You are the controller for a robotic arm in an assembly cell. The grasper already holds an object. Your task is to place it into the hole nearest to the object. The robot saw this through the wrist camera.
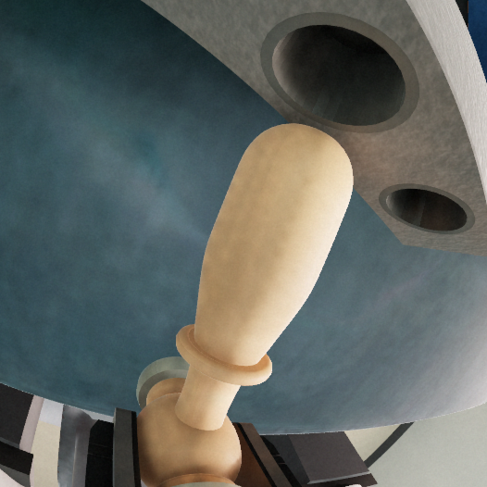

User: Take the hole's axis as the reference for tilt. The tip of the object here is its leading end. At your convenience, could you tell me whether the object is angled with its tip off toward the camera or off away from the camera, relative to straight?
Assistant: Toward
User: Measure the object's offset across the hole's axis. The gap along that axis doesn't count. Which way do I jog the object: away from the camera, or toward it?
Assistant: toward
